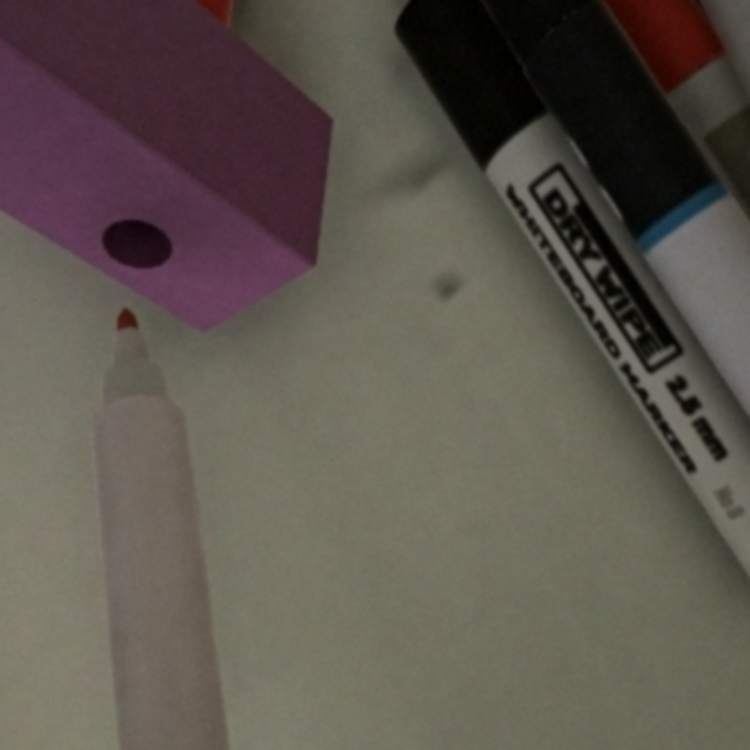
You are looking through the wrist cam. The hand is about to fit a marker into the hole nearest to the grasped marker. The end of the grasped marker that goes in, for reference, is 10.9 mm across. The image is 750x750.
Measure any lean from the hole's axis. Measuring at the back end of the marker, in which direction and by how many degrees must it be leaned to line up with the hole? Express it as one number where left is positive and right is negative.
+12°
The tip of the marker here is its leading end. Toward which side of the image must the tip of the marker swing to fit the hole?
Right
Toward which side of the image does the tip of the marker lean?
Left
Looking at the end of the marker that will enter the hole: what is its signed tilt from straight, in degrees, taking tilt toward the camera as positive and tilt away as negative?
-11°
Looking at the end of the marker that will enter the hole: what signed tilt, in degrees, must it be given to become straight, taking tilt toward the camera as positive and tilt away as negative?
11°
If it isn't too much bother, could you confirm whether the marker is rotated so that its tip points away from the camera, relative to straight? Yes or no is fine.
Yes
